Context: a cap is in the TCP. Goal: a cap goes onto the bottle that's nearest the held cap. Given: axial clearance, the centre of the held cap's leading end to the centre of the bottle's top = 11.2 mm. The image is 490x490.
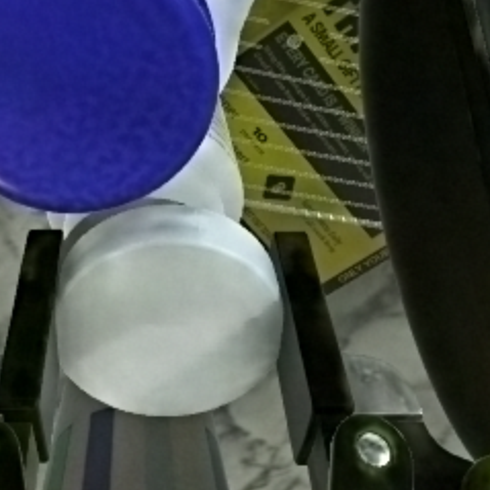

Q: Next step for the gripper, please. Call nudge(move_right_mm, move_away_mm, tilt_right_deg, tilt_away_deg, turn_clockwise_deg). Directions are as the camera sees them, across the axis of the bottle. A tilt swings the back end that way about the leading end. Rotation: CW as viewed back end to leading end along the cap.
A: nudge(-4.4, 3.5, 1, 0, 0)
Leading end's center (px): (166, 293)
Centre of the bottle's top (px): (145, 270)
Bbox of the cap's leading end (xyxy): [57, 203, 276, 372]
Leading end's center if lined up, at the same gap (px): (146, 307)
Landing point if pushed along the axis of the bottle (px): (164, 257)
